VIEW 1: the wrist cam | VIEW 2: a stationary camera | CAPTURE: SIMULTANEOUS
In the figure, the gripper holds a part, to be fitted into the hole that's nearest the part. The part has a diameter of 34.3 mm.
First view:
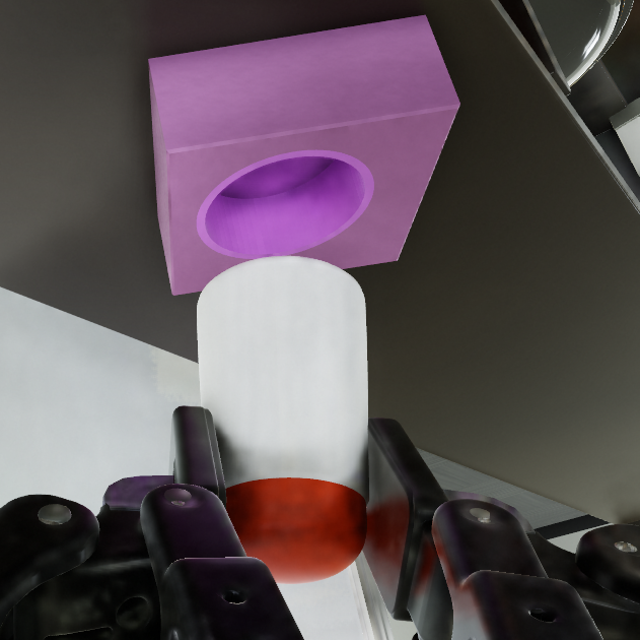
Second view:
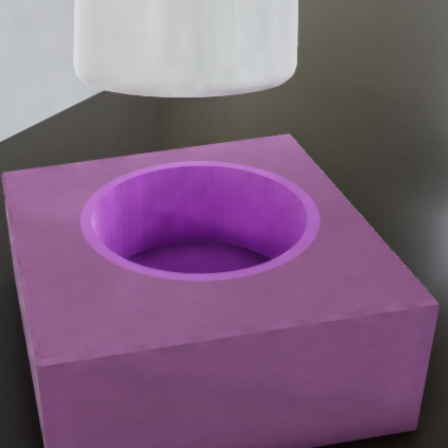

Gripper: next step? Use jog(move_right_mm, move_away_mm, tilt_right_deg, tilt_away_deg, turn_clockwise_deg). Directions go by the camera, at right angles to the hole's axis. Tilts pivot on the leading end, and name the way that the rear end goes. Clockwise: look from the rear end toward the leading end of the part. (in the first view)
jog(5.7, 0.4, 9, 7, 0)
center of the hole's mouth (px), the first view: [284, 209]
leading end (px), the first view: [279, 300]
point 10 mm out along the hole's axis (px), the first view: [294, 247]
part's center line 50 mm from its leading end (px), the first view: [287, 530]
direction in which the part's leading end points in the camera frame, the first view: [0.06, -0.87, 0.48]
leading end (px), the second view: [183, 79]
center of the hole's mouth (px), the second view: [198, 214]
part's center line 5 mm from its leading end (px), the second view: [184, 46]
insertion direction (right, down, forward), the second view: [0.07, 0.84, 0.54]
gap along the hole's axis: 21.6 mm
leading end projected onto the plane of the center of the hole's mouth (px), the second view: [184, 198]
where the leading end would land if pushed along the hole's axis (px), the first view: [258, 215]
